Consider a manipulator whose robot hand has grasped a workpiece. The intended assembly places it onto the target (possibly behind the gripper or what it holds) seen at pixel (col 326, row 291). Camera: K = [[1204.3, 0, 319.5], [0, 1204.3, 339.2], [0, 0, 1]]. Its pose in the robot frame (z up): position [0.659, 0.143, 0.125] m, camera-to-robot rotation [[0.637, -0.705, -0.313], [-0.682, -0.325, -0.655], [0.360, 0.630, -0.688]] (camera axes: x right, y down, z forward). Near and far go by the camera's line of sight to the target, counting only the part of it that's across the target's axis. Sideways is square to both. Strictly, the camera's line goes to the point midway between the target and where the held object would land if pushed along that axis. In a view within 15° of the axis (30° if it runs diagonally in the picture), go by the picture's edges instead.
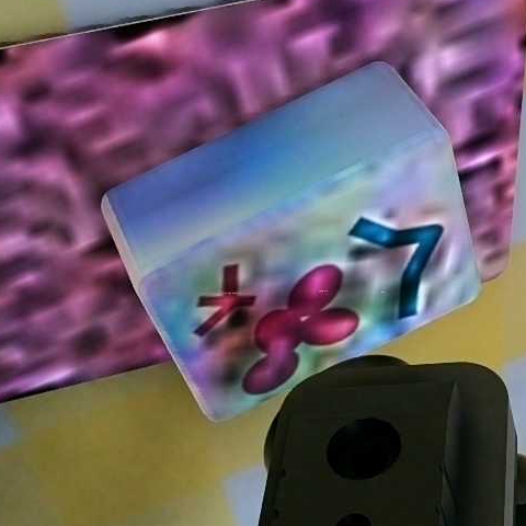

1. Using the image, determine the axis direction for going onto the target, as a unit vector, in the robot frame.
[0.00, 0.00, -1.00]
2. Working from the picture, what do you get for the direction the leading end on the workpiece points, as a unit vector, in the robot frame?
[-0.06, 0.04, -1.00]
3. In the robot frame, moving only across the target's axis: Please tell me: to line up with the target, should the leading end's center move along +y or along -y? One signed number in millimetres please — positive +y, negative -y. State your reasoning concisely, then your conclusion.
Move right ≈ 6.2 mm, along [0.90, -0.43, 0.00]
Move to the far side ≈ 0.7 mm, along [-0.43, -0.90, 0.00]
y: 6.2 × -0.43 + 0.7 × -0.9 = -3.3 mm
Answer: -3.3
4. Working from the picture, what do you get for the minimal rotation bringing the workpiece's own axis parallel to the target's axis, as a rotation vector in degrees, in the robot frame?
[-2, -4, 0]
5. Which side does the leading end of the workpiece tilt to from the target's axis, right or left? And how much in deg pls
4 degrees left
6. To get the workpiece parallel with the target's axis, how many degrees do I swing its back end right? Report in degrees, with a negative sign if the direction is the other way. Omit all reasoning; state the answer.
-4
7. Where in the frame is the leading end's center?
(343, 423)
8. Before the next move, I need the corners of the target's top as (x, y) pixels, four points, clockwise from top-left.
(132, 284), (450, 131), (490, 297), (215, 433)
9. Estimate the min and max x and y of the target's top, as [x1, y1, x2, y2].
[132, 131, 490, 433]
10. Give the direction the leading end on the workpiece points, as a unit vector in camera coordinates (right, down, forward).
[-0.43, -0.60, 0.68]
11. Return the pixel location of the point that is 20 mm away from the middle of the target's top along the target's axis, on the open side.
(388, 394)
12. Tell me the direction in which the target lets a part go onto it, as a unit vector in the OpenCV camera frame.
[-0.36, -0.63, 0.69]
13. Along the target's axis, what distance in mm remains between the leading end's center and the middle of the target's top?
21.0 mm
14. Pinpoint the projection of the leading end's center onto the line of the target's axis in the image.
(391, 400)
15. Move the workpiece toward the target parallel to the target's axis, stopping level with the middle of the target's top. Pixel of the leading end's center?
(282, 312)
